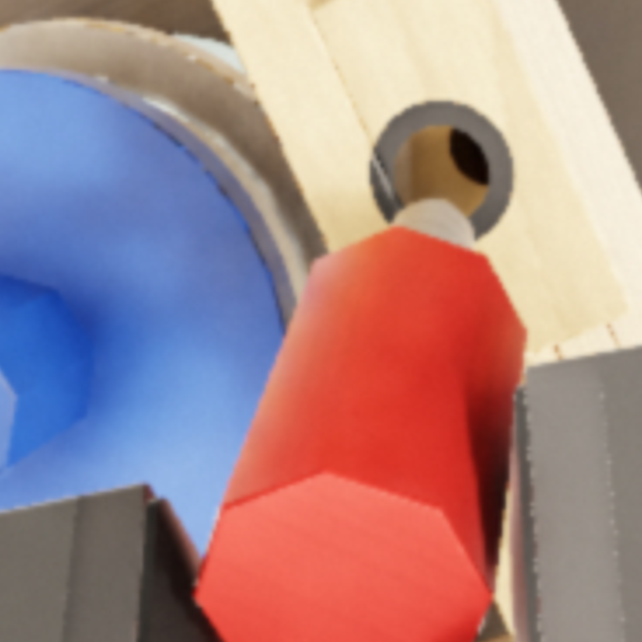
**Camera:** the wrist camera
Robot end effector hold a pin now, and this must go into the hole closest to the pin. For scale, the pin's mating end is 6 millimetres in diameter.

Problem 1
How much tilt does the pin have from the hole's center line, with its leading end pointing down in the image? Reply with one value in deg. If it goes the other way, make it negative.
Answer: -15
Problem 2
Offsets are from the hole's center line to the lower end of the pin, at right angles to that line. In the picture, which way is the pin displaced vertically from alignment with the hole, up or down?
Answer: Down
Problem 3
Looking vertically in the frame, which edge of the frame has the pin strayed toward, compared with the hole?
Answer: The bottom edge
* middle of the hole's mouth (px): (440, 174)
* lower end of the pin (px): (437, 216)
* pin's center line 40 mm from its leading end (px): (357, 529)
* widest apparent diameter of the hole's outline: 99 px
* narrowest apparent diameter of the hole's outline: 94 px
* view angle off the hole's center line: 15°
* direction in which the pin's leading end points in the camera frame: [0.13, -0.49, 0.86]
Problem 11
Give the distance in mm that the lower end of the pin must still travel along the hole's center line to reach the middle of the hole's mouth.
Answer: Unclear from nearly end-on: roughly 0 to 7 mm. A look from the side would settle it.
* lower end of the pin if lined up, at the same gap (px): (432, 180)
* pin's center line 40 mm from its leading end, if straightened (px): (265, 341)
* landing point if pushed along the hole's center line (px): (445, 210)
